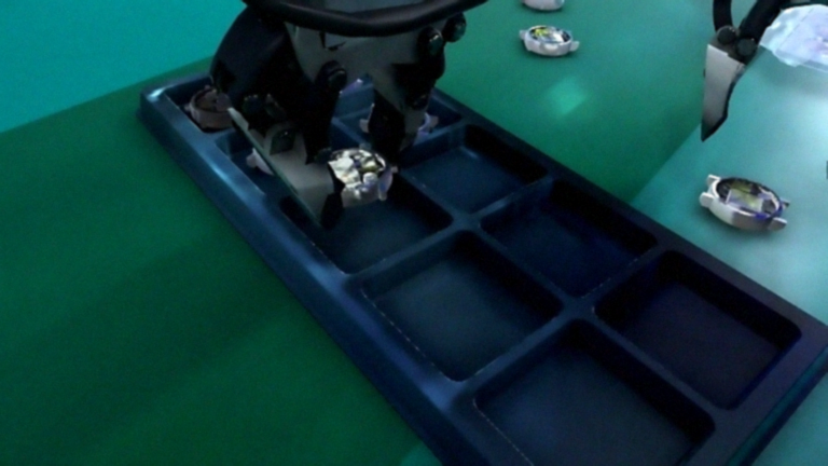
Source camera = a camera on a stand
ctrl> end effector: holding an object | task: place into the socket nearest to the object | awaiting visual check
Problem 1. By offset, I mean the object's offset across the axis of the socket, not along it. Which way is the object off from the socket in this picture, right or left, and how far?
Left, 5.6 mm
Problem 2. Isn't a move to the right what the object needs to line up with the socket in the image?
Yes
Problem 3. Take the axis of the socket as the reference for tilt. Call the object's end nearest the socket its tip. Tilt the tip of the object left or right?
Left
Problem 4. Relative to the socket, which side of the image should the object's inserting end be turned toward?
Left
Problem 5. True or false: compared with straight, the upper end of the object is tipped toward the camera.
False
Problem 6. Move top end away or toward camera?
toward
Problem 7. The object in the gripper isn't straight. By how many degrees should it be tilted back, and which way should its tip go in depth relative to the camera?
2.0°, tip away from the camera
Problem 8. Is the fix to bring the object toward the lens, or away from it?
Toward the lens, 9.2 mm.
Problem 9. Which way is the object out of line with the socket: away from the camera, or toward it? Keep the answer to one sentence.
It is out of line away from the camera.
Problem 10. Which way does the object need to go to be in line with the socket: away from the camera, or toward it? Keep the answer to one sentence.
It needs to go toward the camera.
